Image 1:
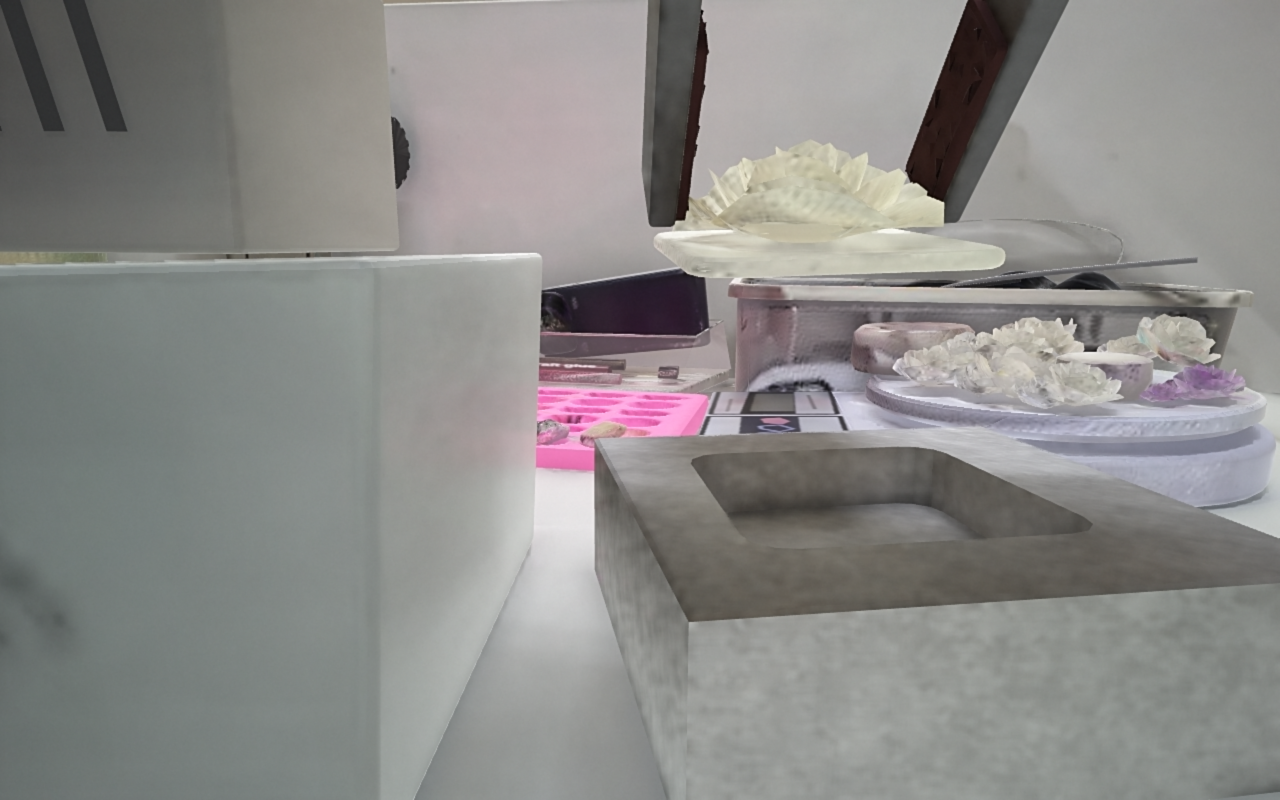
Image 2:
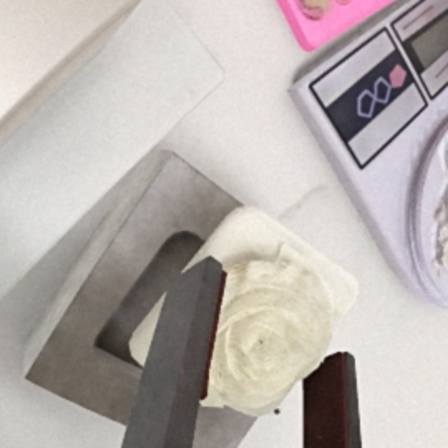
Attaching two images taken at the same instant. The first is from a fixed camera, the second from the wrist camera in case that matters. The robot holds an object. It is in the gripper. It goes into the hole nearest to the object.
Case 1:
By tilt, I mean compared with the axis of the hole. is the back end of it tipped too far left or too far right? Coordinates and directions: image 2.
left

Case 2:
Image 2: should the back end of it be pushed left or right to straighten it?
right

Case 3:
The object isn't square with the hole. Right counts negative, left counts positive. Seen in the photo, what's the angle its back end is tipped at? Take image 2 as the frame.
4°

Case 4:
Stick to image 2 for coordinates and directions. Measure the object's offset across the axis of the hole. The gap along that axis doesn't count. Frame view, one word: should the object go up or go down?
down

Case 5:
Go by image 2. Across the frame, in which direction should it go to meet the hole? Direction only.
left

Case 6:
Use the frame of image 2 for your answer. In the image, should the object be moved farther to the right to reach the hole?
No

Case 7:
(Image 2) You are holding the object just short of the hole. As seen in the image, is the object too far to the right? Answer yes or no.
Yes

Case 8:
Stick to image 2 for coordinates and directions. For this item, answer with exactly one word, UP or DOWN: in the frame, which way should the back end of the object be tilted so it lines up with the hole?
UP

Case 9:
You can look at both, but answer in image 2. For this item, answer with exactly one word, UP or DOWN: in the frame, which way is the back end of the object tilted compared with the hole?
DOWN

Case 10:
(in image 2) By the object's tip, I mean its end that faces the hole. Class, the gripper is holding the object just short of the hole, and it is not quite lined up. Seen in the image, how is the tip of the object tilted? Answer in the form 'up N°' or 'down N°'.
up 3°
